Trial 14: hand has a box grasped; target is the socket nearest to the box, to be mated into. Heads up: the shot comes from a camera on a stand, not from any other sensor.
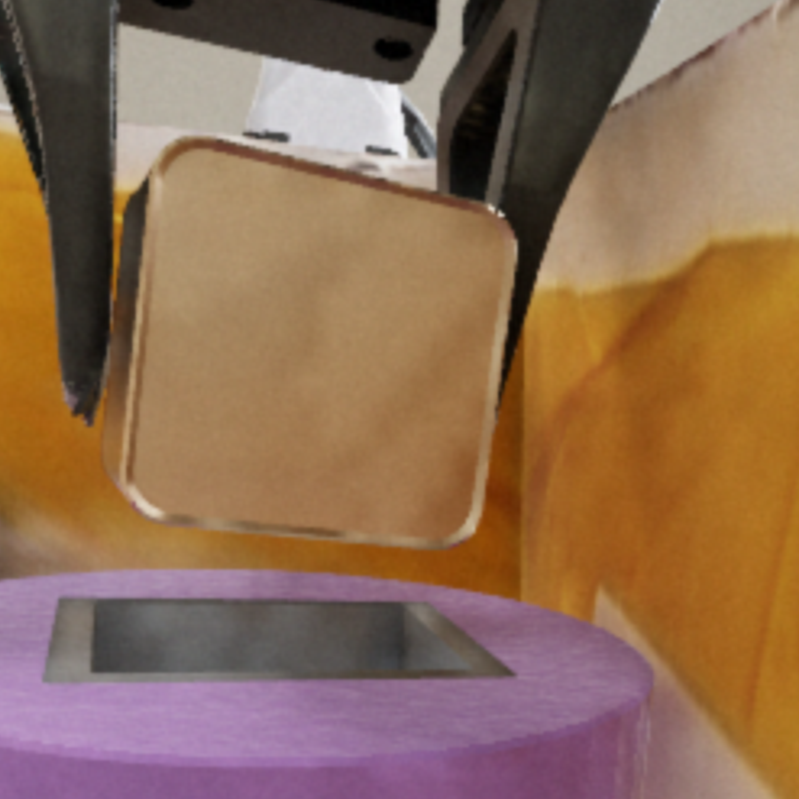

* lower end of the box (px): (278, 522)
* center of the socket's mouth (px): (273, 634)
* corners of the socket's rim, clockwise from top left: (94, 602), (404, 606), (477, 669), (86, 673)
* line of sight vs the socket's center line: 77°
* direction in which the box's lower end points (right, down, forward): [-0.14, 0.98, 0.11]
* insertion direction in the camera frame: [-0.09, 0.99, 0.14]
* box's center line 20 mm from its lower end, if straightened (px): (285, 381)
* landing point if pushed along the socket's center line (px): (273, 627)
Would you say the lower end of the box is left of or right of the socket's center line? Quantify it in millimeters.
0.1 mm left
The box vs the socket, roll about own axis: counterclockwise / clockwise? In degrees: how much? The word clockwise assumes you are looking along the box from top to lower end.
3° counterclockwise
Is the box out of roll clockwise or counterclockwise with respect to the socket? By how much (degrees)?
3° counterclockwise
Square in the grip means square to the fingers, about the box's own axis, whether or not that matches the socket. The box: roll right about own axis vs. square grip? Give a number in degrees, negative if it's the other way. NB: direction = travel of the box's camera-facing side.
4
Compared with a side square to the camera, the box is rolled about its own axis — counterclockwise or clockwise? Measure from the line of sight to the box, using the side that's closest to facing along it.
counterclockwise
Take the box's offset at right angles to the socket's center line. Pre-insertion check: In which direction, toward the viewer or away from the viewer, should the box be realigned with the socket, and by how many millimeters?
Toward the viewer, 4.0 mm
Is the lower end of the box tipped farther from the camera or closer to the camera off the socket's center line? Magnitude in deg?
1° closer
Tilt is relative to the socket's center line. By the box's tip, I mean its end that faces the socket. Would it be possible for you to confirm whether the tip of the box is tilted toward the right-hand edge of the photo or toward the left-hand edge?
It is tilted toward the left-hand edge.
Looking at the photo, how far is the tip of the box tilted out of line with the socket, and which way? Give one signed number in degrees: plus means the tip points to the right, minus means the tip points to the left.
-4°
